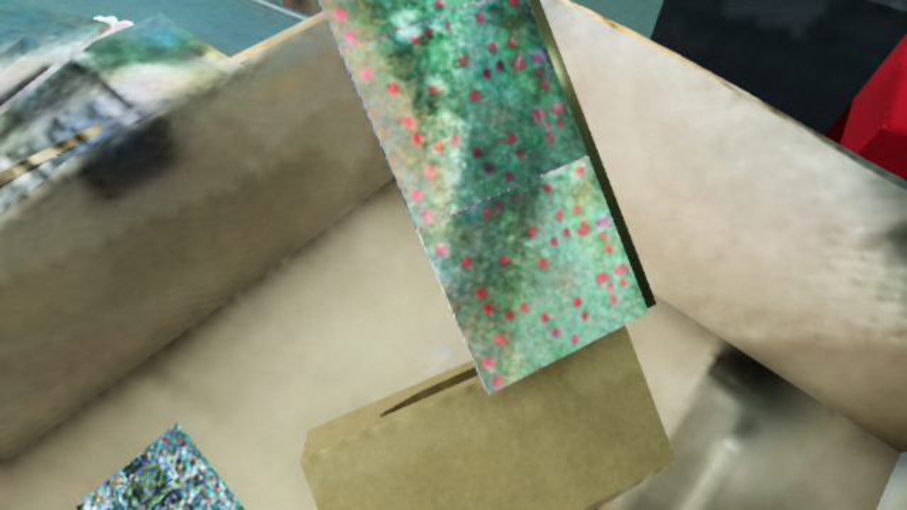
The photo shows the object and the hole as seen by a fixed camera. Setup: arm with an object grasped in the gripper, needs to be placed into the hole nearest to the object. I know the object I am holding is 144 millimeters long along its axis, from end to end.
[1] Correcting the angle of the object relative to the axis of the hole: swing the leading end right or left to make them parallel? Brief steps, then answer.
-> Leading end at [574, 346]
50 mm back along its center line: [458, 60]
If it were straight, that would be at [468, 65]
The difference has a component of 11.1 px left
At about 6.23 px/mm, that's 11.1 / 6.23 = 1.8 mm
Its tail end leans asin(1.8 / 50) = 2° that way, so its leading end points right
So: left
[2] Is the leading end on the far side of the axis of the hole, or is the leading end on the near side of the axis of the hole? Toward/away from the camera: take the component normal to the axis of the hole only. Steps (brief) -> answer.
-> Leading end at [574, 346], hole at [468, 374]
Gap along the axis ≈ 1.6 mm
Pushed straight in, it lands at [577, 355]
Its miss has a component of 20.1 px to the near side
Scale that way ≈ 1.35 px/mm
Offset = 20.1 / 1.35 = 14.9 mm
So: near side
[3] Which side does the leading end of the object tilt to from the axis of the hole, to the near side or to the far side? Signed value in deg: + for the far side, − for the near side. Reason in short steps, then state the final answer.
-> Leading end at [574, 346]
50 mm back along its center line: [458, 60]
If it were straight, that would be at [468, 65]
The difference has a component of 9.7 px to the near side
At about 2.01 px/mm, that's 9.7 / 2.01 = 4.8 mm
Its tail end leans asin(4.8 / 50) = 6° that way, so its leading end points to the far side
So: 6
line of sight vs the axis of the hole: 77 degrees
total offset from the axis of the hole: 24.6 mm
